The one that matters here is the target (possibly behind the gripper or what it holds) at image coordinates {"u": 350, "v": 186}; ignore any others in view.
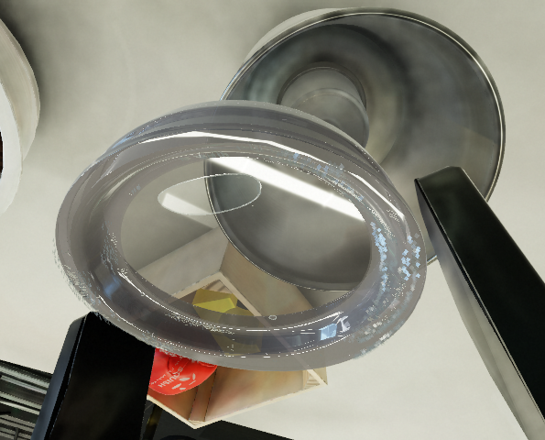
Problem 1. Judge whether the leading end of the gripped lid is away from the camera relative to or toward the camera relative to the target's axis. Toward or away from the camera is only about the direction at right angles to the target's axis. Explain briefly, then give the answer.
Leading end at [251, 243], target at [350, 186]
Gap along the axis ≈ 10.5 mm
Pushed straight in, it lands at [255, 222]
Its miss has a component of 30.3 px away from the camera
Scale that way ≈ 3.12 px/mm
Offset = 30.3 / 3.12 = 9.7 mm
Answer: away

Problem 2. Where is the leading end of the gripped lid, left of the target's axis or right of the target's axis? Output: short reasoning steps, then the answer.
Leading end at [251, 243], target at [350, 186]
Gap along the axis ≈ 10.5 mm
Pushed straight in, it lands at [255, 222]
Its miss has a component of 96.4 px left
Scale that way ≈ 3.55 px/mm
Offset = 96.4 / 3.55 = 27.2 mm
Answer: left

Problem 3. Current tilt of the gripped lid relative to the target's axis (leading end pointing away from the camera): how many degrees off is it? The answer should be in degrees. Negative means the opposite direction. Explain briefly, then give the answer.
If it were straight, the gripped lid would be seen about 37° from end-on
It's seen about 46° from end-on
Its tail end leans 46 - 37 = 9° away from the camera, so its leading end points toward the camera
Answer: -9
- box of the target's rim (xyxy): [209, 17, 500, 288]
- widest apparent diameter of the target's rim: 298 px
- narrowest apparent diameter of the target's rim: 260 px
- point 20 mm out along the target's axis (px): [366, 225]
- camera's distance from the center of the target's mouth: 8.1 cm
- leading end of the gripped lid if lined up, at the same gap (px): [357, 204]
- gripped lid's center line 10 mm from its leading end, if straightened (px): [246, 268]
